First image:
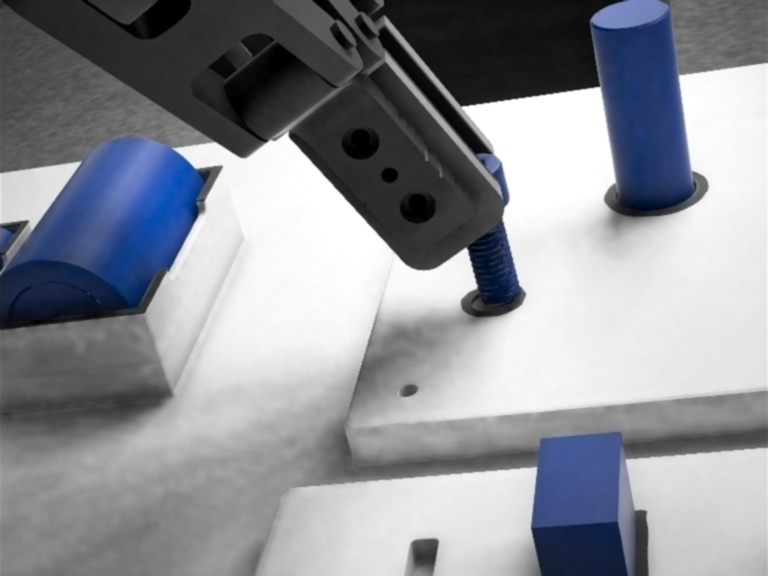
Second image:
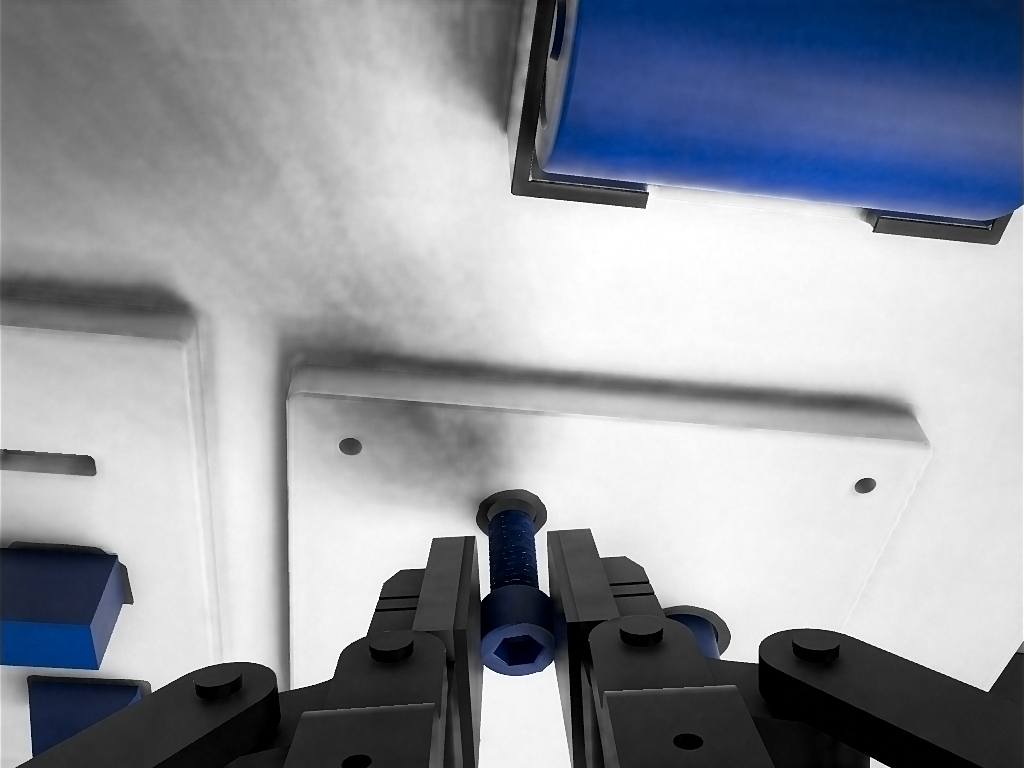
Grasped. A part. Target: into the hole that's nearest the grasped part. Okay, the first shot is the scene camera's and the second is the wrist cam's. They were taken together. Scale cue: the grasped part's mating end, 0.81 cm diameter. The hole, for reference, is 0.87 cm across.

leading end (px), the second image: (510, 524)
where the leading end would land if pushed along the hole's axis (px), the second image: (510, 522)
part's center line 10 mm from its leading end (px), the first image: (489, 252)
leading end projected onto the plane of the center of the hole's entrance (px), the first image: (501, 298)
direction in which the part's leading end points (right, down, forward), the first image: [0.26, 0.85, 0.46]
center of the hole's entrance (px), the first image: (493, 299)
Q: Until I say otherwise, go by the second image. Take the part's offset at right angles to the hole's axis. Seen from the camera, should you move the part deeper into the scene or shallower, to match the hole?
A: Shallower
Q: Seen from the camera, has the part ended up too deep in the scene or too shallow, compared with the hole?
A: Too deep
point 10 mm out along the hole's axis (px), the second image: (513, 558)
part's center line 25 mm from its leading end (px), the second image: (517, 633)
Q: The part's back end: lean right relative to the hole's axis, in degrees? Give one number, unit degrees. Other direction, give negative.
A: +0.6
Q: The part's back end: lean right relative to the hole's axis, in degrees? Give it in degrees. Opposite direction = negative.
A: +0.6
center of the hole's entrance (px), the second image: (511, 516)
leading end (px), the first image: (501, 296)
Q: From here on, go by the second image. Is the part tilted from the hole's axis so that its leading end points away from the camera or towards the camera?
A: away
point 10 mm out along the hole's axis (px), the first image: (483, 255)
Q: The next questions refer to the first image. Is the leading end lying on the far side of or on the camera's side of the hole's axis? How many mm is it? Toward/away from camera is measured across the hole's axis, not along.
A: camera's side, 0.3 mm
